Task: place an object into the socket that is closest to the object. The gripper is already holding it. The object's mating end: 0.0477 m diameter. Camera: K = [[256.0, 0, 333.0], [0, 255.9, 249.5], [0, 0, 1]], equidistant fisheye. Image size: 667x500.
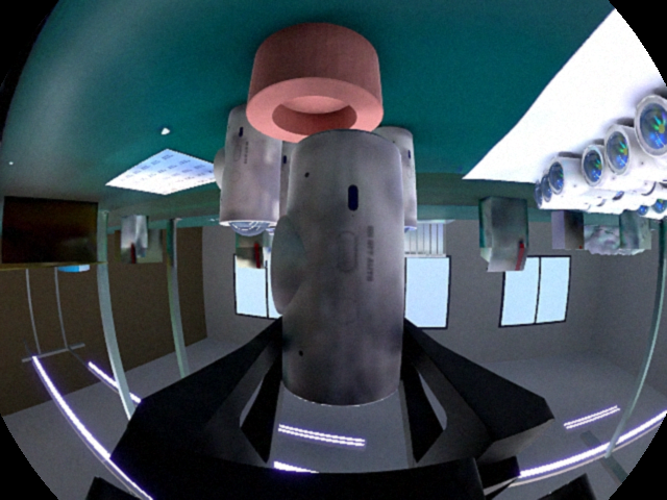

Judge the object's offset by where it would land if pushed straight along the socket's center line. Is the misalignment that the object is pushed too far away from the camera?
No
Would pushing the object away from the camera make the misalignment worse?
No
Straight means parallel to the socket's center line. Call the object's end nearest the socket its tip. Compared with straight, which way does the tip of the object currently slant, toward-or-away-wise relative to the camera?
Away from the camera
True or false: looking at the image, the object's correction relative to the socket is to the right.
False
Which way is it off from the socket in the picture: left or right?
Right
